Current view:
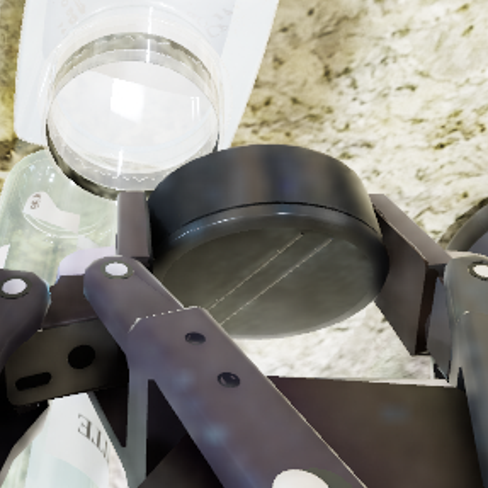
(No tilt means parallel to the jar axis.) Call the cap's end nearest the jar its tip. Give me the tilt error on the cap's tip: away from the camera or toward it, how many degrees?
Toward the camera, 12°
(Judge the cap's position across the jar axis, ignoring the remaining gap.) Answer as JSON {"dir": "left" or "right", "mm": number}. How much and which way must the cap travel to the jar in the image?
{"dir": "left", "mm": 29.6}
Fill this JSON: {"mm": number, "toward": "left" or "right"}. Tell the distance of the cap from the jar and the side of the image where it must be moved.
{"mm": 29.6, "toward": "left"}
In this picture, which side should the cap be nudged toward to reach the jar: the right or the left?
It should be nudged toward the left.
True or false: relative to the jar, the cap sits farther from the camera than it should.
True
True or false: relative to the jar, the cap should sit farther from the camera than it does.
False
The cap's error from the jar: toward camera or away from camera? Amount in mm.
Away from camera, 13.9 mm.
